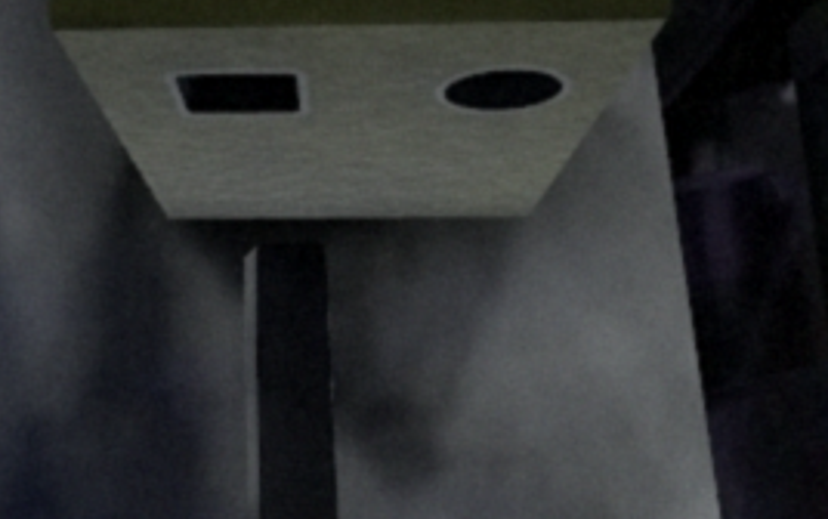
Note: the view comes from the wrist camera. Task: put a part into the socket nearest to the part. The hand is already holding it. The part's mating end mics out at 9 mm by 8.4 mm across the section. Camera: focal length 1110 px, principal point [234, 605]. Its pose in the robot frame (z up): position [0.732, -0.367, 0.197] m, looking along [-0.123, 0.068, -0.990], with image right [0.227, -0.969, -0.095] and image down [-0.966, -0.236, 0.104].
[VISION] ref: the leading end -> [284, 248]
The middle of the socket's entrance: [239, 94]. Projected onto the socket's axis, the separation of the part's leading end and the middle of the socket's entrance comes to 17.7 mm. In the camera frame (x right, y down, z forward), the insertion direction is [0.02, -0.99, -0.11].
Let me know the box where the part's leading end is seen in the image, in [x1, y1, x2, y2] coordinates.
[243, 241, 327, 255]
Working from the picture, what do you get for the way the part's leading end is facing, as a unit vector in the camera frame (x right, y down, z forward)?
[-0.05, -0.99, -0.14]
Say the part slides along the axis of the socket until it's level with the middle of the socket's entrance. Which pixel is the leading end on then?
[288, 94]
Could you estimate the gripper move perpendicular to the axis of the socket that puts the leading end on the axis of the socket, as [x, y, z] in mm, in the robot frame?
[-1.2, 5.6, 0.2]
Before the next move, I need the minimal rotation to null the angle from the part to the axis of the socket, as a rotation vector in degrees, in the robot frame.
[-1, 3, -4]
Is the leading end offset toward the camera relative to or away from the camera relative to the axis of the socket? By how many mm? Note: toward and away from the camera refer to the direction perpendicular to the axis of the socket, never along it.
toward, 0.2 mm
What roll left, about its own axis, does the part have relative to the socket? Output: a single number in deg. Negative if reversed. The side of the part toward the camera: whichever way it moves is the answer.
-15
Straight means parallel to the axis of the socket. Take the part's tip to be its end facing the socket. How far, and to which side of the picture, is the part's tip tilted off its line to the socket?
4° to the left
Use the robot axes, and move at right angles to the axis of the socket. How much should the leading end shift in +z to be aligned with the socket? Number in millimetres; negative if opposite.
+0.2
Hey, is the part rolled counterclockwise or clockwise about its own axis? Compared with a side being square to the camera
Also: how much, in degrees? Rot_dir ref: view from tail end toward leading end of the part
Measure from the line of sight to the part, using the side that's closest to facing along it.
clockwise, 13°
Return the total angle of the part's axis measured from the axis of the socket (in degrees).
4°
